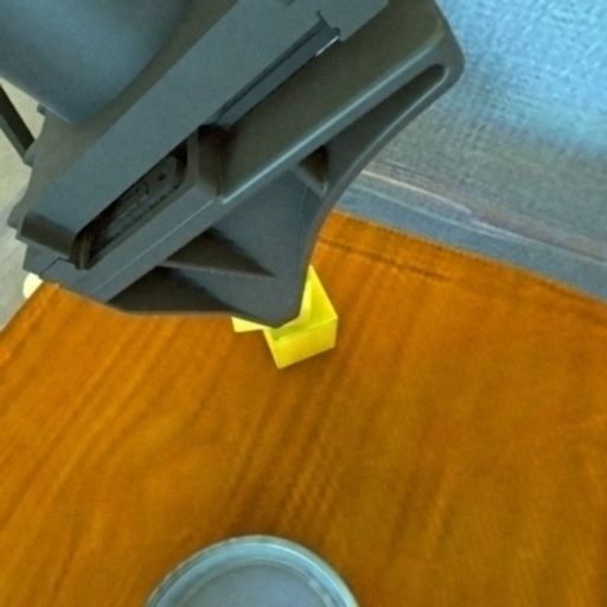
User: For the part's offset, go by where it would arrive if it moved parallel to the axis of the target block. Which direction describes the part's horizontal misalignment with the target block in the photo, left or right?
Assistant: Left

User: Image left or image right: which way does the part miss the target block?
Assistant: Image left

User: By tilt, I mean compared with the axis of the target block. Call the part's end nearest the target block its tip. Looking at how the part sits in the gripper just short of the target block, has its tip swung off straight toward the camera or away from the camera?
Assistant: Its tip has swung 4.3° toward the camera.

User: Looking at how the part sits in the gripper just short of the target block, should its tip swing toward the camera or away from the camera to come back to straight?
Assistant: Its tip should swing 4.3° away from the camera.

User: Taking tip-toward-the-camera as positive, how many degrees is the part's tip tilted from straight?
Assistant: 4.3 degrees

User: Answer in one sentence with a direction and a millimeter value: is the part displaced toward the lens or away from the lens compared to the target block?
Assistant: It is displaced 1.2 mm toward the lens.

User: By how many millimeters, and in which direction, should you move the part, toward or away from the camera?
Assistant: 1.2 mm away from the camera

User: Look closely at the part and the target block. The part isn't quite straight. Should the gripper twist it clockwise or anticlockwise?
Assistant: anticlockwise

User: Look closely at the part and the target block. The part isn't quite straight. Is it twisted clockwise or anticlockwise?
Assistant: clockwise
